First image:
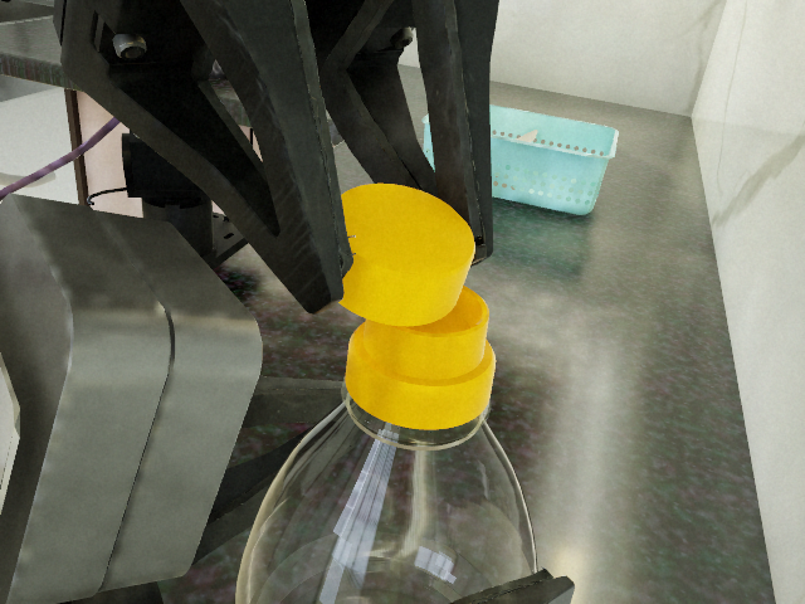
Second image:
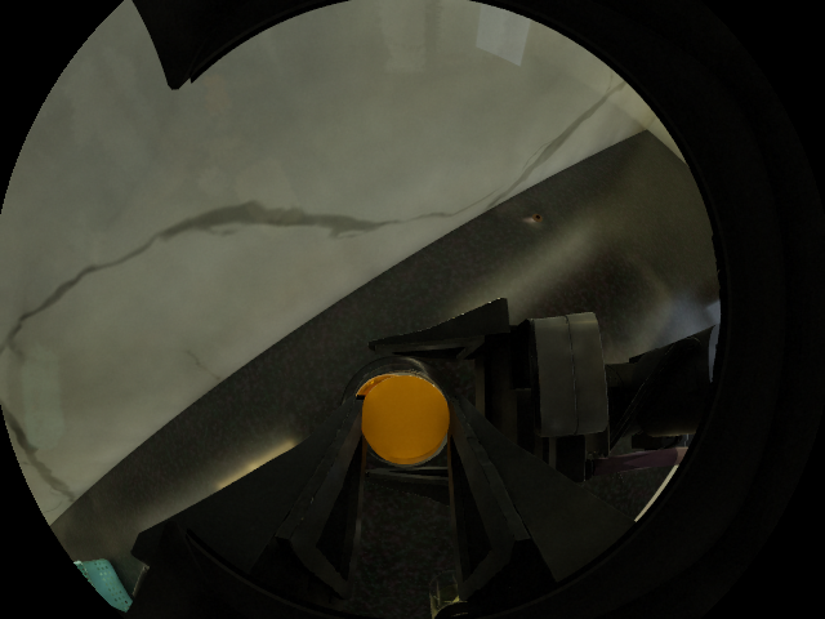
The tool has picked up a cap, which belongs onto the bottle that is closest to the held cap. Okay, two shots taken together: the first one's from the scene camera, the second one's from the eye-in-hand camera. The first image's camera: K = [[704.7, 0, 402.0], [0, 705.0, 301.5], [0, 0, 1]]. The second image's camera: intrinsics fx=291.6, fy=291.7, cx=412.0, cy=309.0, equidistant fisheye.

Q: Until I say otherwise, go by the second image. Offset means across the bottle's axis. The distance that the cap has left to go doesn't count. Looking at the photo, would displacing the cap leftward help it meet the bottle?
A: Yes
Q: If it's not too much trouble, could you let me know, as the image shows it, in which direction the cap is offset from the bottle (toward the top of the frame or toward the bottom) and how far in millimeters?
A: Toward the bottom of the frame, 5.1 mm
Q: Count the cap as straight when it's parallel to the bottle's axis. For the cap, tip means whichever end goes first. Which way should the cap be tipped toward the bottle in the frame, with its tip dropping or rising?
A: rising
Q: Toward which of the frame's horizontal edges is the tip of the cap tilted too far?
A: Toward the bottom edge
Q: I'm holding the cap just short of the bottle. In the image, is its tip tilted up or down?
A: Down
